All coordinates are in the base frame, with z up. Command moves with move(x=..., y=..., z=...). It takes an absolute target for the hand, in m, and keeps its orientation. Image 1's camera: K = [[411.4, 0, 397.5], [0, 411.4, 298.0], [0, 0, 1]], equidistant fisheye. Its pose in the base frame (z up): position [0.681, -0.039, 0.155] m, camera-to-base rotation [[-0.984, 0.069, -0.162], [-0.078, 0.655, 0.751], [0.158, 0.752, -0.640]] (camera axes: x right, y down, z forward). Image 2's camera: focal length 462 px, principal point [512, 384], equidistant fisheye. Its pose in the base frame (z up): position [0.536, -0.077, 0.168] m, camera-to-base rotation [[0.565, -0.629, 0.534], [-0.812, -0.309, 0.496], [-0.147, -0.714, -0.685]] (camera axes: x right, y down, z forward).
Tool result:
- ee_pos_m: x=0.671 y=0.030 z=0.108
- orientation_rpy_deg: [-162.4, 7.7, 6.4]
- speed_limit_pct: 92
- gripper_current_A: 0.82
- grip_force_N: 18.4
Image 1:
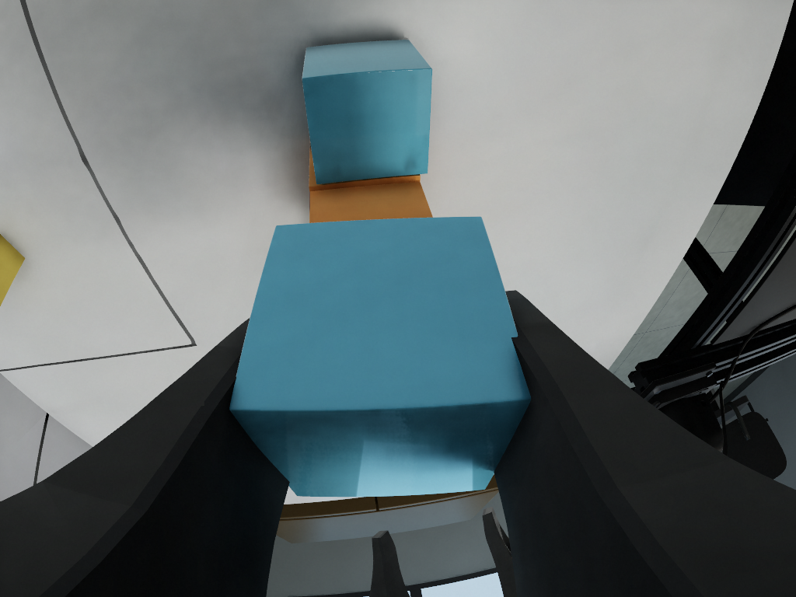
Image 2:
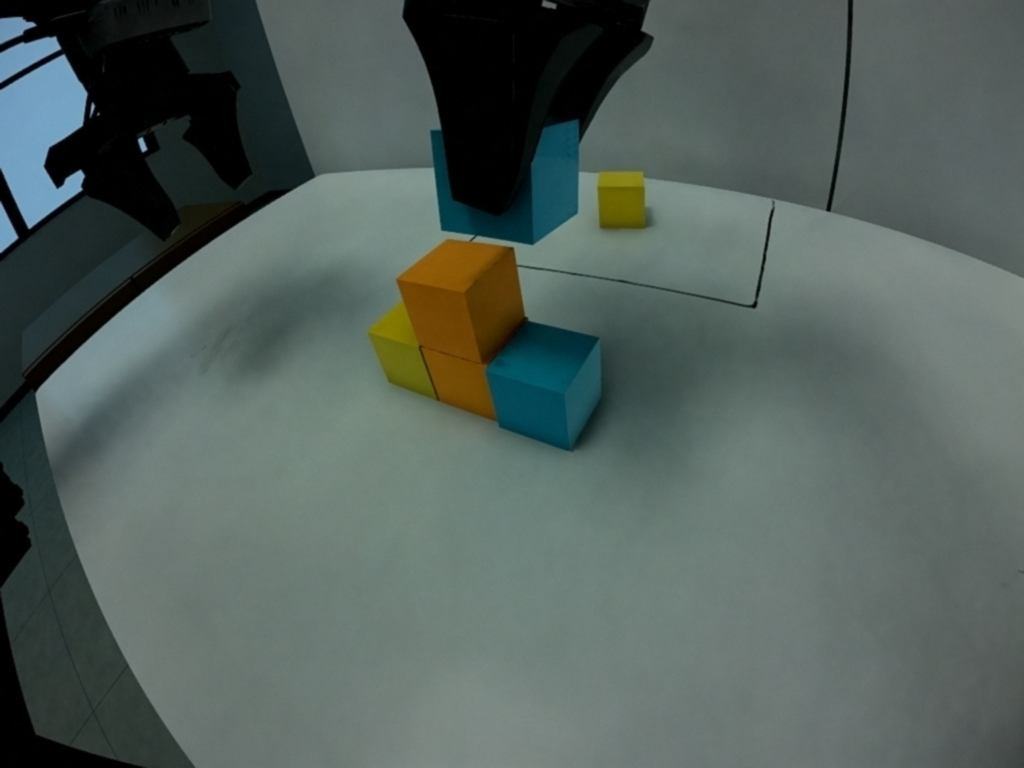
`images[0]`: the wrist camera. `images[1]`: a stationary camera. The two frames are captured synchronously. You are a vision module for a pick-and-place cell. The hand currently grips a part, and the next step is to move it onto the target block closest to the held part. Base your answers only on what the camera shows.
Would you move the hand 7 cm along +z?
move(x=0.671, y=0.030, z=0.178)
